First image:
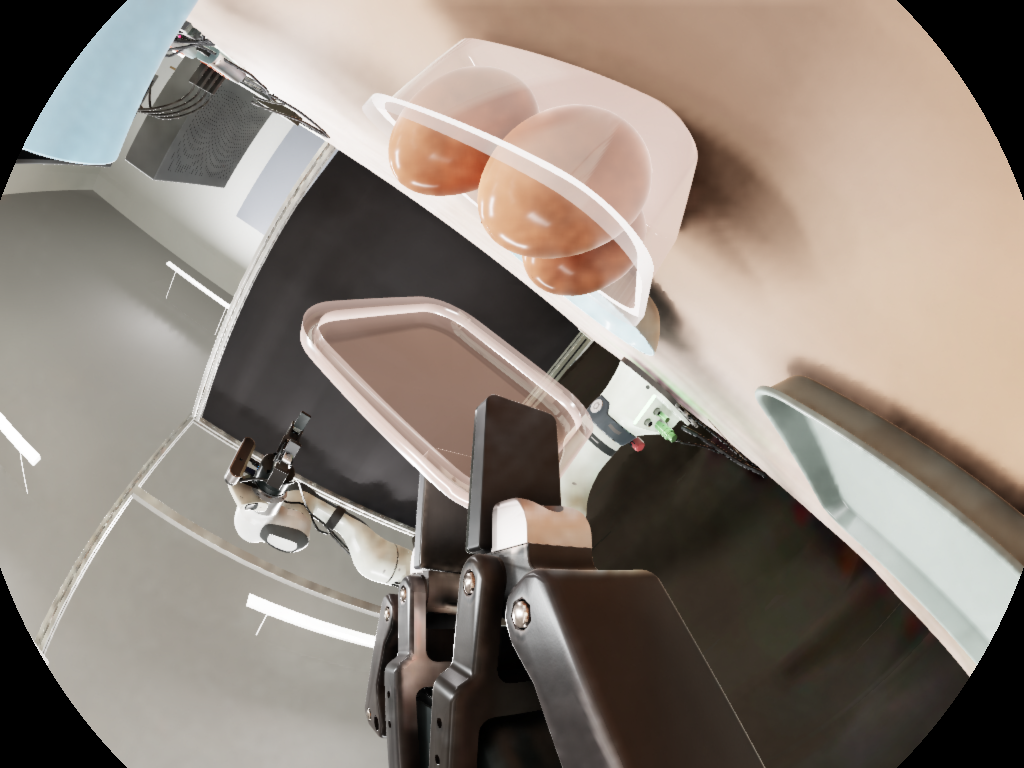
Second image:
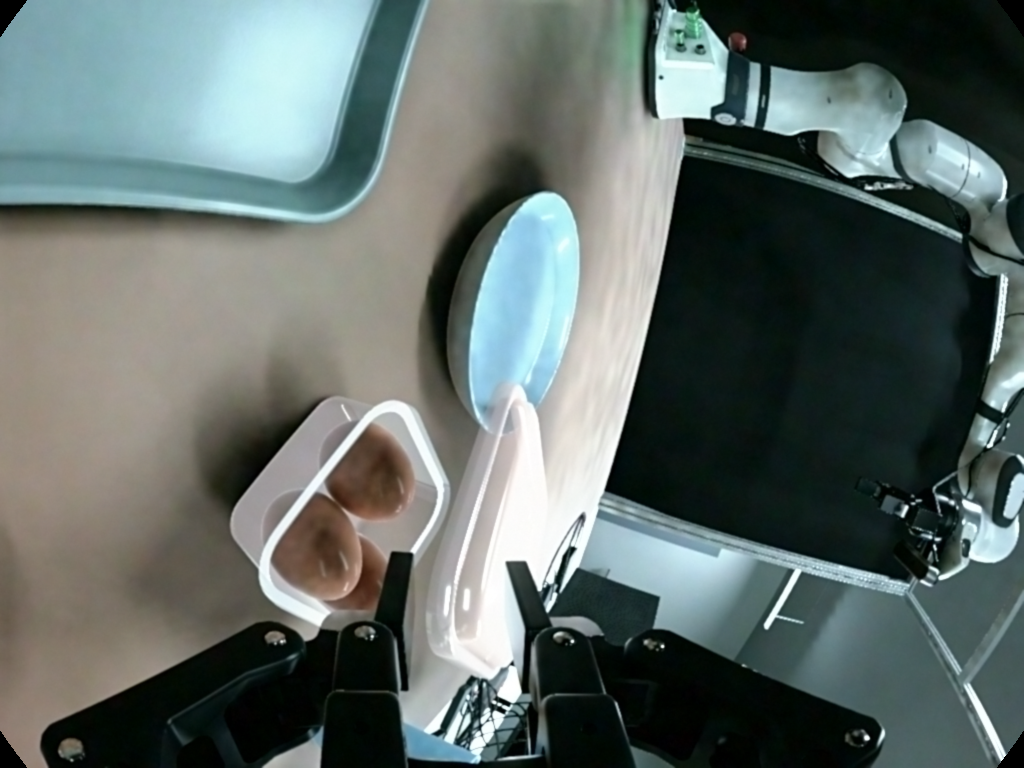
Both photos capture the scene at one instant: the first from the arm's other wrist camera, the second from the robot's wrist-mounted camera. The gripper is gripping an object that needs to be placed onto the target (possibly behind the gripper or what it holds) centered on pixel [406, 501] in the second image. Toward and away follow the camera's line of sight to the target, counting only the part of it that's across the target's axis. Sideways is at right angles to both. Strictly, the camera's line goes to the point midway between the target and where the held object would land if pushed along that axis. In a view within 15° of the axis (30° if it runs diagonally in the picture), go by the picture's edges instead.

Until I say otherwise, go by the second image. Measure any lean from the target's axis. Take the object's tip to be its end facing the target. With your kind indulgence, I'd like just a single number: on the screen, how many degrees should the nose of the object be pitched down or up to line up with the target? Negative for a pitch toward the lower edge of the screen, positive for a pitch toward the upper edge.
+15°

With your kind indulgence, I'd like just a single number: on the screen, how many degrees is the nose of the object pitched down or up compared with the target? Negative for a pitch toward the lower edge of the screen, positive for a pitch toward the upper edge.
-15°

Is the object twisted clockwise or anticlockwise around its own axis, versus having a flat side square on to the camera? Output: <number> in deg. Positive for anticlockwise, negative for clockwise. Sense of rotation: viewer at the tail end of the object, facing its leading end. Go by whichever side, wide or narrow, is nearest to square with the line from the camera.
-22

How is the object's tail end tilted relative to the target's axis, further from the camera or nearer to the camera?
further

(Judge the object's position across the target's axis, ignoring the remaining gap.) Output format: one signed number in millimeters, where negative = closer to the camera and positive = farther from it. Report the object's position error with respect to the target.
2.1

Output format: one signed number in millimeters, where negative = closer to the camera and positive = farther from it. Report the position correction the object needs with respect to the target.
-2.1

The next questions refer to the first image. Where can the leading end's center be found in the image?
(465, 369)

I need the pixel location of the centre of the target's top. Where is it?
(538, 284)

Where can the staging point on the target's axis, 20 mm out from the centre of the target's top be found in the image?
(504, 327)

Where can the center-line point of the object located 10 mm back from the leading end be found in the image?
(454, 390)

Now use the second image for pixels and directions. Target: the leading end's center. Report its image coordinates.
(493, 543)

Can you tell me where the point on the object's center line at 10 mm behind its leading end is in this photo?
(518, 547)

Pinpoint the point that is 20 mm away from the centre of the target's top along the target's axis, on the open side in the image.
(445, 520)

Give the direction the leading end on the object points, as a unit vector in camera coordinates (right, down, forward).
[-0.97, -0.07, 0.24]

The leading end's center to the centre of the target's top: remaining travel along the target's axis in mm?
41.5 mm

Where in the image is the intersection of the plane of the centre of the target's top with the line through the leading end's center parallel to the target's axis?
(408, 503)

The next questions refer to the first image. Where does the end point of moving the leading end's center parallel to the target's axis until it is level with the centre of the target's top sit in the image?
(534, 281)

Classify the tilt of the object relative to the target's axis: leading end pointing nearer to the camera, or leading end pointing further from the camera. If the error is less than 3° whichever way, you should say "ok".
nearer
